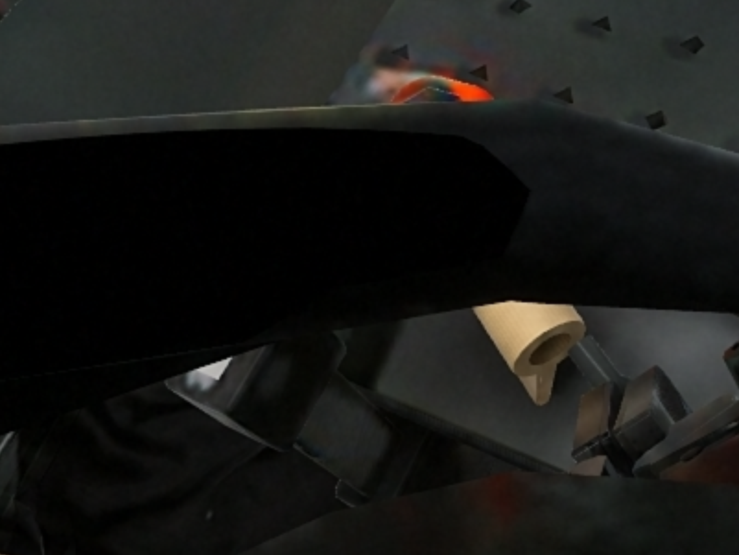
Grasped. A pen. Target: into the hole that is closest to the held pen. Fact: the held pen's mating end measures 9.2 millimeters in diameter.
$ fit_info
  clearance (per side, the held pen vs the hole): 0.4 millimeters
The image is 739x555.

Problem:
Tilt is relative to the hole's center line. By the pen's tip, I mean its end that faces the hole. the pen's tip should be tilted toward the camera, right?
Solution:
no

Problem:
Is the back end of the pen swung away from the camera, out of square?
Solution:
Yes

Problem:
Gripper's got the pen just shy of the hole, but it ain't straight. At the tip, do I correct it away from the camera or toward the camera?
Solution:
Away

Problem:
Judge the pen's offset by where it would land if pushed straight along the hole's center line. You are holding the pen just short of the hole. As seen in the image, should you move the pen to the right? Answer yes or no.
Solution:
No

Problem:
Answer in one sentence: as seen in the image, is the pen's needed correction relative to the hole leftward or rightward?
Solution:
Its needed correction is leftward.
